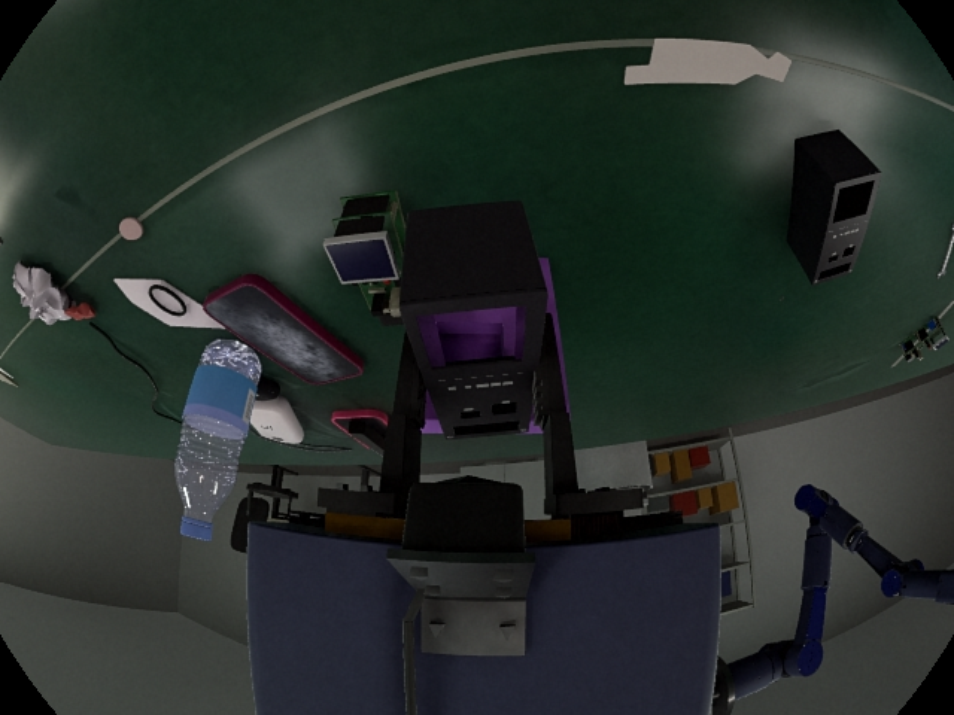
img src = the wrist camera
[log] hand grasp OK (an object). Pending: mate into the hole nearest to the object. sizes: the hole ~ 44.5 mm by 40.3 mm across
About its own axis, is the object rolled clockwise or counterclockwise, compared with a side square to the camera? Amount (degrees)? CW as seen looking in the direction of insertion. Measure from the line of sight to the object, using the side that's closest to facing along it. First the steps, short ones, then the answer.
Across its leading end, its midline runs from (444, 400) to (522, 392)
Square to the camera, that would run from (444, 400) to (522, 392)
So it's rolled about 0°
Answer: 0°
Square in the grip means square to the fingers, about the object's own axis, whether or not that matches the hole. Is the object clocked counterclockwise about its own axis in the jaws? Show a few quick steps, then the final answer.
Across its leading end, its midline runs from (444, 400) to (522, 392)
Square in the fingers, that would run from (444, 397) to (523, 395)
So it's rolled about 5° counterclockwise
Answer: yes
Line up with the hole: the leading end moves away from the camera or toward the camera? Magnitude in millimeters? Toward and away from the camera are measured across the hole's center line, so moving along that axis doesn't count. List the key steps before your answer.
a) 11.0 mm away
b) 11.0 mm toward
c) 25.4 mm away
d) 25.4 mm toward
Leading end at (483, 396), hole at (467, 356)
Gap along the axis ≈ 4.8 mm
Pushed straight in, it lands at (483, 400)
Its miss has a component of 43.2 px toward the camera
Scale that way ≈ 1.7 px/mm
Offset = 43.2 / 1.7 = 25.4 mm
Answer: c
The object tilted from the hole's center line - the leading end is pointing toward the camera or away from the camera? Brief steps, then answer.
If it were straight, the object would be seen about 24° from end-on
It's seen about 27° from end-on
Its tail end leans 27 - 24 = 3° away from the camera, so its leading end points toward the camera
Answer: toward
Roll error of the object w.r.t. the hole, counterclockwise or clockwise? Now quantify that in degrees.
counterclockwise, 4°
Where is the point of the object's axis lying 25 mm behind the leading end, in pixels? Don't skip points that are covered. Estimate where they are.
(480, 370)
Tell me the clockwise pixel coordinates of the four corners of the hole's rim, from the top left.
(432, 321), (502, 322), (506, 393), (427, 392)
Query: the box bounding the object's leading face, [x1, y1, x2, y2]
[443, 356, 528, 440]
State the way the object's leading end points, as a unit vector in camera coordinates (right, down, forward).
[0.06, 0.55, 0.83]
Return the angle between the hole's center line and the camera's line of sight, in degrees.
30°
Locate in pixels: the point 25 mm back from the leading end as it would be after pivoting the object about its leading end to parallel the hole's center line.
(486, 373)
